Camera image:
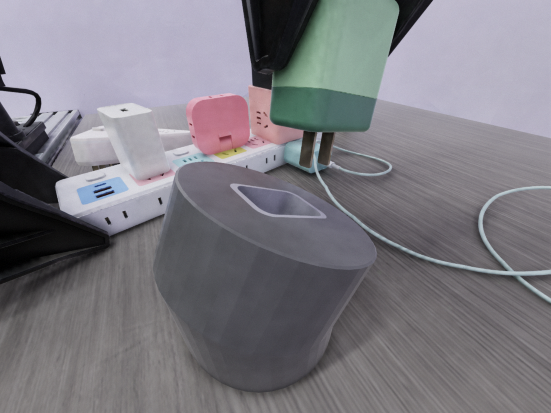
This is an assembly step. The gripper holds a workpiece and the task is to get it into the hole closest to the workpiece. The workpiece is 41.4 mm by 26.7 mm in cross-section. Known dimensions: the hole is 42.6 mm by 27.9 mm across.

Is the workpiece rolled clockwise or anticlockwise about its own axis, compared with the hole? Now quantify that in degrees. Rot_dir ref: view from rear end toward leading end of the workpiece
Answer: 3 degrees anticlockwise

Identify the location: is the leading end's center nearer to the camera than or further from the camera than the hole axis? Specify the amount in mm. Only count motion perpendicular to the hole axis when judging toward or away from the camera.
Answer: 5.7 mm nearer

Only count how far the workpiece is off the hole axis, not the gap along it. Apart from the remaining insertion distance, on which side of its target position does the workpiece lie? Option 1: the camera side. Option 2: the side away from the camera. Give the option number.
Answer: 1

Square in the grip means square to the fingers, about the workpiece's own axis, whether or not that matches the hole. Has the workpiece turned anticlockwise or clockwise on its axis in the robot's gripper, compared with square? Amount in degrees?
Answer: 1 degree anticlockwise

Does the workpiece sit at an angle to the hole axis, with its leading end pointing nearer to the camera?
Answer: No

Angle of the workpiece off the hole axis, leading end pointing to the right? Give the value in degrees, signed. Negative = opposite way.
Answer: 15

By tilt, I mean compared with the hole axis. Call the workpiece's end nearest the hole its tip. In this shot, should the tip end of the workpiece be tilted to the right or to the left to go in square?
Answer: It should be tilted to the left.
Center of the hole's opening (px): [281, 201]
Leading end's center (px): [314, 165]
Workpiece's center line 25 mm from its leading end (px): [324, 105]
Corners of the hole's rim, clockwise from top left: [232, 184], [291, 192], [325, 216], [265, 214]
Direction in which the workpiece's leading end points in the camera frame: [-0.10, 0.91, 0.41]
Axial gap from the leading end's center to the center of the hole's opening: 23.4 mm
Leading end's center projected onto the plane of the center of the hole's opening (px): [293, 210]
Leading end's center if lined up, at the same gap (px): [300, 158]
